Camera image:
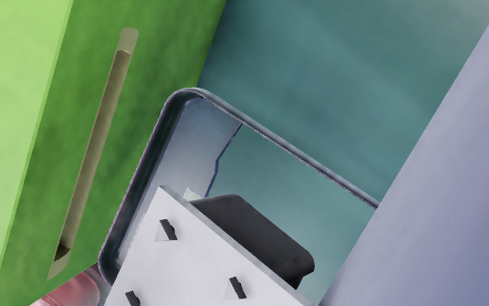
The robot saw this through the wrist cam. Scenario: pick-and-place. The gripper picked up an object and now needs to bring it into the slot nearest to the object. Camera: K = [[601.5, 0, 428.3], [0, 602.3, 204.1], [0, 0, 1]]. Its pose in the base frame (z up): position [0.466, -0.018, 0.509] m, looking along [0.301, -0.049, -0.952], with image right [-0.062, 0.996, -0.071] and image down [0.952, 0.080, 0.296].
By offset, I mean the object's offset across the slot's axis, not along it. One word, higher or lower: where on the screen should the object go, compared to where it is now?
lower
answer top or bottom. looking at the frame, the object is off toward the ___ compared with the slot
top
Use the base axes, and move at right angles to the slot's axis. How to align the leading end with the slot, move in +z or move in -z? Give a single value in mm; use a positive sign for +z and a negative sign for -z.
-3.0
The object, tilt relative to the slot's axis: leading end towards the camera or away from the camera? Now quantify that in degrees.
Away, 4°
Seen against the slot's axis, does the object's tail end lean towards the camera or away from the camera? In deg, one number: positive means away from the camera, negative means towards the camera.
-4
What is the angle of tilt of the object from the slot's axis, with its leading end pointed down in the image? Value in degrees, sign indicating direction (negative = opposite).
-8
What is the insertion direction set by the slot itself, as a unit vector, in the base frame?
[-0.38, -0.93, 0.00]
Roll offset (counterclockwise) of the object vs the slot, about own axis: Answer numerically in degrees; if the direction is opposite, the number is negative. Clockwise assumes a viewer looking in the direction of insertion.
1
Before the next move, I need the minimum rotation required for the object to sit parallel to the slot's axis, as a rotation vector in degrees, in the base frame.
[-7, 3, 5]
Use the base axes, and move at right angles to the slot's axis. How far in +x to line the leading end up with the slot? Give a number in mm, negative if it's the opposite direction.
2.2
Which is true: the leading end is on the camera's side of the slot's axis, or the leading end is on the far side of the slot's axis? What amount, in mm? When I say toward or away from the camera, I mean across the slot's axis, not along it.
Camera's side, 3.8 mm
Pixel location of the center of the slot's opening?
(91, 159)
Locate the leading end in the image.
(137, 178)
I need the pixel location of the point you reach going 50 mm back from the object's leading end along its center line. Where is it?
(264, 262)
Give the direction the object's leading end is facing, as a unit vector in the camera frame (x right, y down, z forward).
[-0.84, -0.54, 0.02]
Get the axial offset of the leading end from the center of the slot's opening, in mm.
17.2 mm
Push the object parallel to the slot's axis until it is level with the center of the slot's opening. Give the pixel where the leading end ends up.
(87, 155)
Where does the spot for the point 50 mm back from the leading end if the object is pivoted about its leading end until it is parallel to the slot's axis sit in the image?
(277, 244)
